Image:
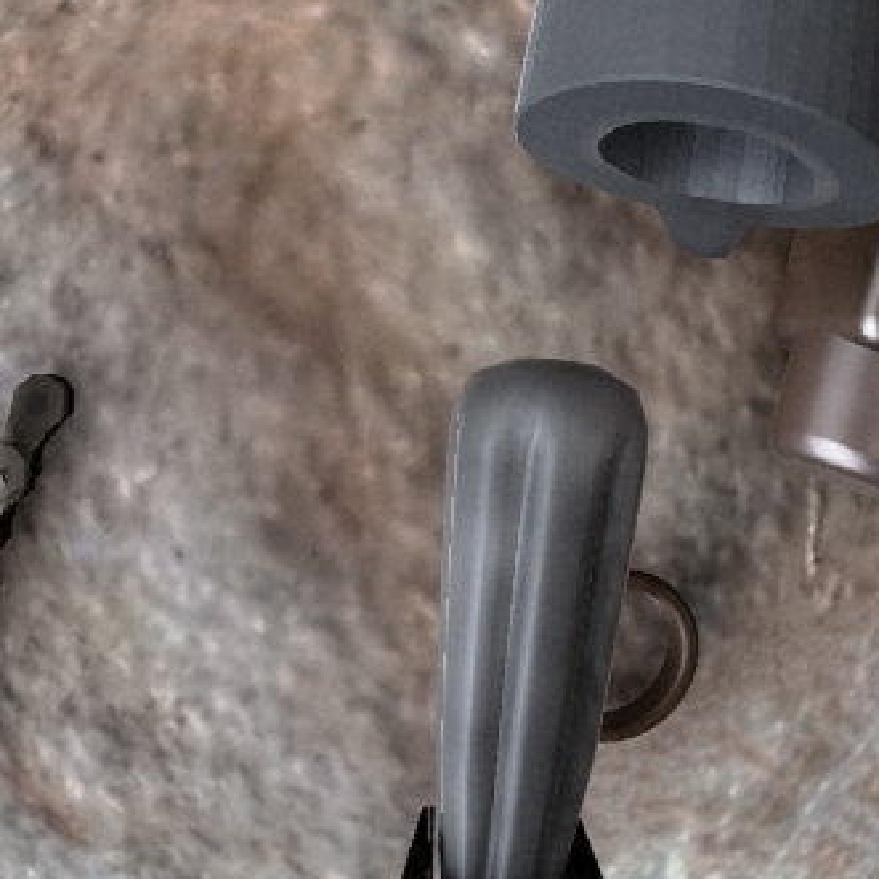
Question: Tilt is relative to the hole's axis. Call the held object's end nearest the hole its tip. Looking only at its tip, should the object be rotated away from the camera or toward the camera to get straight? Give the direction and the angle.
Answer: Toward the camera, 2°
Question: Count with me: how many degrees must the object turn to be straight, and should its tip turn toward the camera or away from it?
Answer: 2 degrees, toward the camera.
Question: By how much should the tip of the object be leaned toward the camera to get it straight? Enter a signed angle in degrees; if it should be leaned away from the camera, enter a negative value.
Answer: 2°
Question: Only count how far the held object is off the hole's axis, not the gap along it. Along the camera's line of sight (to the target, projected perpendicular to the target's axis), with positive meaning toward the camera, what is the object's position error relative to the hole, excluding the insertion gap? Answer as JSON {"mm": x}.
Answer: {"mm": 6}
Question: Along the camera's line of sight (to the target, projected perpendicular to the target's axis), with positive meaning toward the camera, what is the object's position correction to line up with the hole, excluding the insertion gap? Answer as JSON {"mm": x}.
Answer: {"mm": -6}
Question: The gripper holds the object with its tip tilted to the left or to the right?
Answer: The tip is tilted to the left.
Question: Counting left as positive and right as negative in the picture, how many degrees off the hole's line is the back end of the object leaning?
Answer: -3°
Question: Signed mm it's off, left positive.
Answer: 13 mm
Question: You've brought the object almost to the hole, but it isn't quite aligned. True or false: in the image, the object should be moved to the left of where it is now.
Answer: False
